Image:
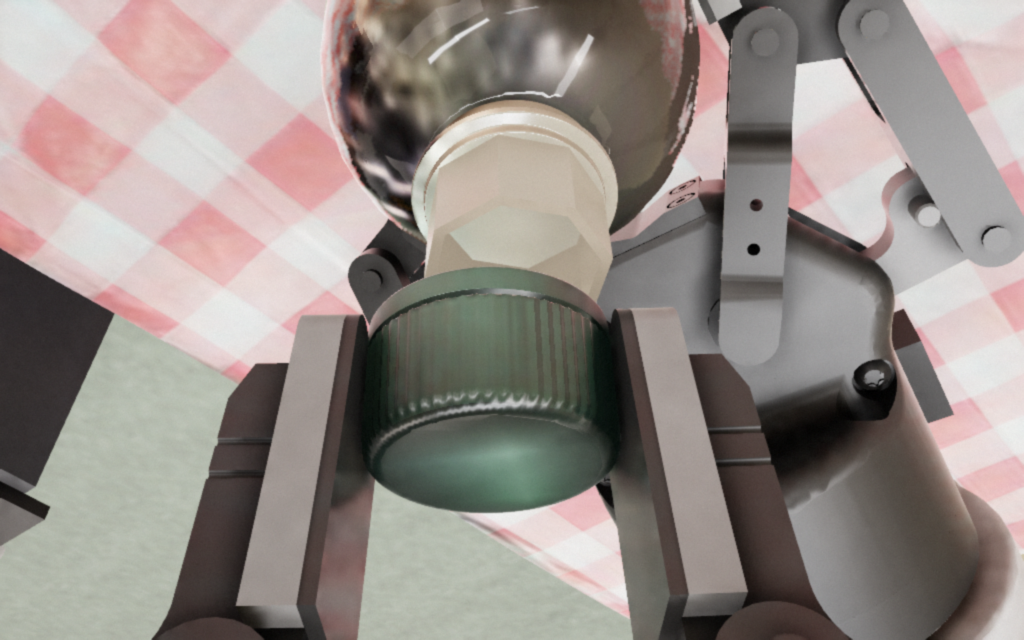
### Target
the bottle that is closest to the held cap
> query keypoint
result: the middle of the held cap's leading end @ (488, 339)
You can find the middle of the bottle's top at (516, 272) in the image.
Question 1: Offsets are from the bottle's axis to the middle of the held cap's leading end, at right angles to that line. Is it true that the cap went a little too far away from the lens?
Yes

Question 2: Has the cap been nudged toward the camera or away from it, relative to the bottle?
Away from it

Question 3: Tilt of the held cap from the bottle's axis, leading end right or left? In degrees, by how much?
Left, 1°

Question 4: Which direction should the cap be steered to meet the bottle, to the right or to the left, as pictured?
It should be steered to the right.

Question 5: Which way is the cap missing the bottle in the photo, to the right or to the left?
It's missing it to the left.

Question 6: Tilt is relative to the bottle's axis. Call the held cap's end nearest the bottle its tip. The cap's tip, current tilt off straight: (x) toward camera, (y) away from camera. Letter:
x

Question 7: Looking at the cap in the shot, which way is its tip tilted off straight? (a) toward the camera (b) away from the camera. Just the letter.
a
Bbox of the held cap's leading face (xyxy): [368, 265, 608, 398]
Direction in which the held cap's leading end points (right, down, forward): [-0.03, -0.82, 0.57]
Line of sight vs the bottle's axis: 41°
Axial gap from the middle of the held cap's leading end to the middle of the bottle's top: 8.0 mm
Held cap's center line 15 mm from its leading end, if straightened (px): (488, 433)
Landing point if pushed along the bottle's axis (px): (489, 296)
